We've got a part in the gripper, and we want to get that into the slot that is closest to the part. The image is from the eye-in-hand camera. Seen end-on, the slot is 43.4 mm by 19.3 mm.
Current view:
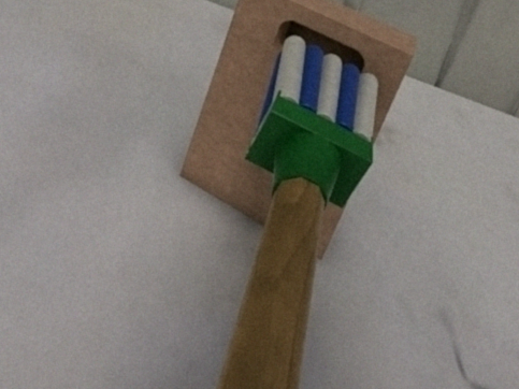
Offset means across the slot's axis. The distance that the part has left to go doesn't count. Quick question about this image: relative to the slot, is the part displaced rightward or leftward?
It's displaced rightward.
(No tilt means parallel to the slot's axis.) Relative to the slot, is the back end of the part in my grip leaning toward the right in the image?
Yes
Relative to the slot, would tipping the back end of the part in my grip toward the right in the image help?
No
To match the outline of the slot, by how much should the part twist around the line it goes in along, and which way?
Anticlockwise, 7°.
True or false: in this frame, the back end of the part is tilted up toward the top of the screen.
False
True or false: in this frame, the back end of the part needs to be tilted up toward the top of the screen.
True
